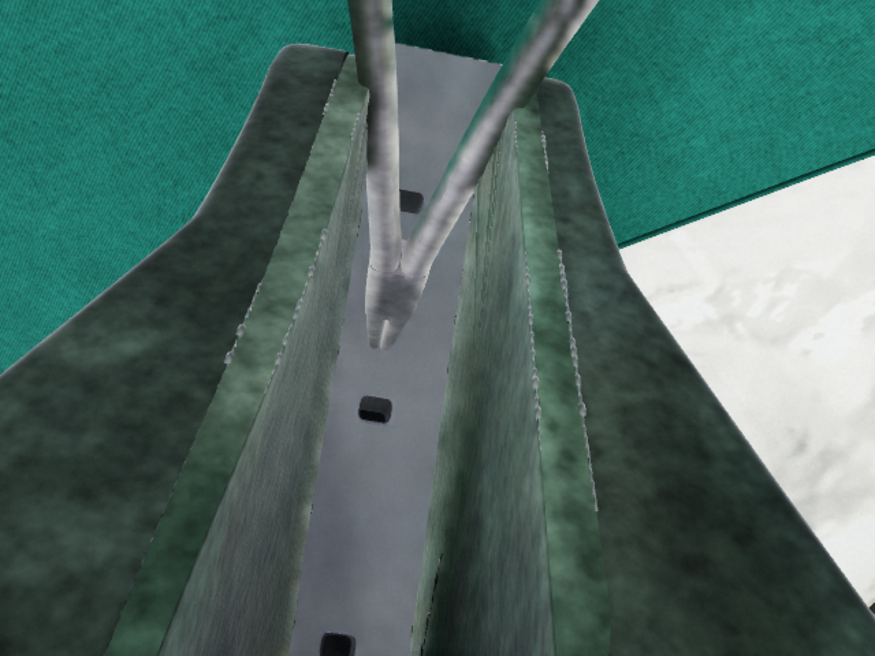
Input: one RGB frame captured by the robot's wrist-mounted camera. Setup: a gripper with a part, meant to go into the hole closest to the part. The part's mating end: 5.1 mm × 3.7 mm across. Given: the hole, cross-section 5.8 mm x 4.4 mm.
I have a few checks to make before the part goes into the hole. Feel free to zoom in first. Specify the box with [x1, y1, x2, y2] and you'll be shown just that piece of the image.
[250, 260, 450, 460]
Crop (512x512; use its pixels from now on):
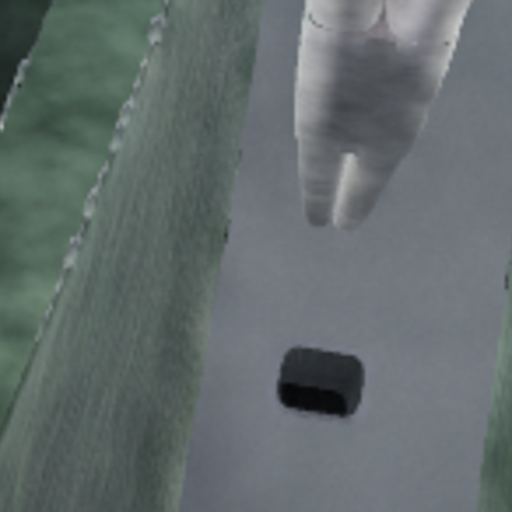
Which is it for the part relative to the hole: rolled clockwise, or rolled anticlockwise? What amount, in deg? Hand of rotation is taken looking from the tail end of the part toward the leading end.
0°
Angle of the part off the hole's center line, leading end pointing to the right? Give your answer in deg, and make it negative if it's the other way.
2
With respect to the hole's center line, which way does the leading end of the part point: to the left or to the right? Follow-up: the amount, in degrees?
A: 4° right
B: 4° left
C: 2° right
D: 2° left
C
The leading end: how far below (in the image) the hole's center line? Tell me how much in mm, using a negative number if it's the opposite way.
-4.3
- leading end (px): (332, 214)
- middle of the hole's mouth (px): (321, 381)
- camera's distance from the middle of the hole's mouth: 18.1 cm
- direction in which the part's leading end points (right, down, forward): [-0.12, 0.28, 0.95]
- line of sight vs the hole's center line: 13°
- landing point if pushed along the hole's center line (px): (294, 320)
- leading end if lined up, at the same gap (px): (363, 285)
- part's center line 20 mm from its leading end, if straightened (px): (369, 111)
